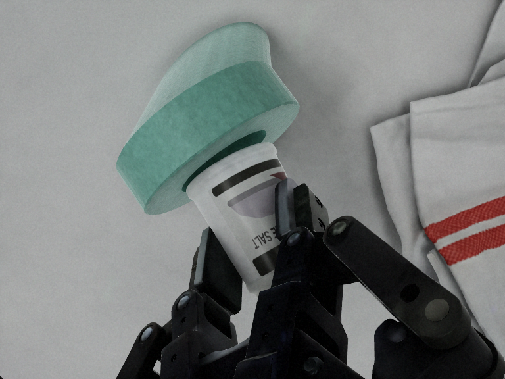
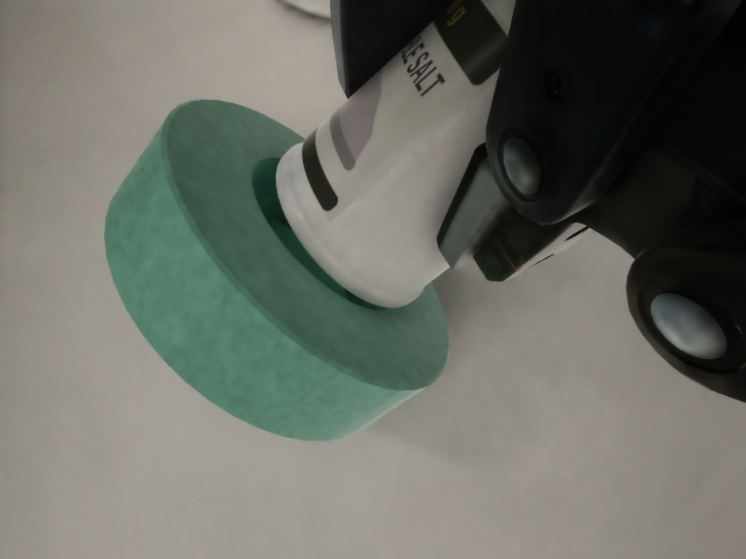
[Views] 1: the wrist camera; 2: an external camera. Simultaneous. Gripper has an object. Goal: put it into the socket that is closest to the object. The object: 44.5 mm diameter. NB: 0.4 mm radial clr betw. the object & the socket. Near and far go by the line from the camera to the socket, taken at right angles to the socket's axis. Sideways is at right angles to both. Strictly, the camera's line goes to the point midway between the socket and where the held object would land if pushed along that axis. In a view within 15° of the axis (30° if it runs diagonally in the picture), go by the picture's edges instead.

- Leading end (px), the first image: [229, 167]
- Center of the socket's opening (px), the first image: [224, 162]
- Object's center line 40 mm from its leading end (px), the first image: [273, 246]
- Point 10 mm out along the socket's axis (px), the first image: [237, 180]
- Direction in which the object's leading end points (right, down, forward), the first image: [-0.48, -0.87, 0.14]
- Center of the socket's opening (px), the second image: [335, 231]
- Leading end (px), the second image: [351, 228]
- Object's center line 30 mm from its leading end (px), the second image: [453, 145]
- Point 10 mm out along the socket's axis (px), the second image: [364, 202]
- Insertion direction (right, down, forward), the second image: [-0.70, 0.59, 0.40]
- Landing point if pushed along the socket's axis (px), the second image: [344, 234]
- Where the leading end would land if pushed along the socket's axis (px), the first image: [226, 162]
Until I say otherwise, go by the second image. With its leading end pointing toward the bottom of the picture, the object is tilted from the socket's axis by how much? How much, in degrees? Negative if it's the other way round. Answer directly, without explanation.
-4
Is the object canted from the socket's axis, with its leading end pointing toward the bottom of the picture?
No
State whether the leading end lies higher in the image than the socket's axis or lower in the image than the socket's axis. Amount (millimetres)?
Lower, 2 mm
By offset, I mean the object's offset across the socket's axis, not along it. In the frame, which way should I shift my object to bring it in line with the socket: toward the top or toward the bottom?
top
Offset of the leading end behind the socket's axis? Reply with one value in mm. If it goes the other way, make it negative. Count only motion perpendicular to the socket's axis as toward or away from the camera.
2
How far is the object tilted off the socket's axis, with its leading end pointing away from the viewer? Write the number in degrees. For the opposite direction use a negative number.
5
